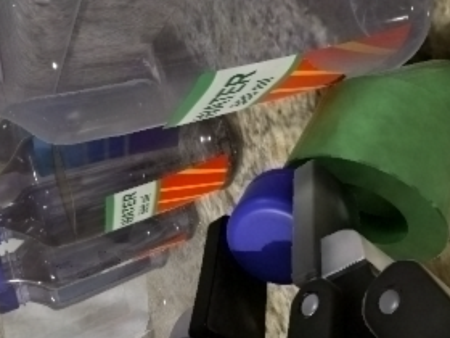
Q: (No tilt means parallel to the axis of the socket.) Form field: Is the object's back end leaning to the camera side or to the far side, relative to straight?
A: The back end leans 28° to the camera side.

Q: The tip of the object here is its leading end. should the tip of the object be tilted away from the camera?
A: no

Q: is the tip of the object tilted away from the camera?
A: yes

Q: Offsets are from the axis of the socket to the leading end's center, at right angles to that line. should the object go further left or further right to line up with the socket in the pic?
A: further right

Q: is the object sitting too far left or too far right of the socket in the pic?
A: too far left

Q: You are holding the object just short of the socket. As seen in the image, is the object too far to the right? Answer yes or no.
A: No

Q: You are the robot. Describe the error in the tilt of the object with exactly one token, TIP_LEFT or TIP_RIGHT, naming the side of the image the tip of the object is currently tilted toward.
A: TIP_LEFT
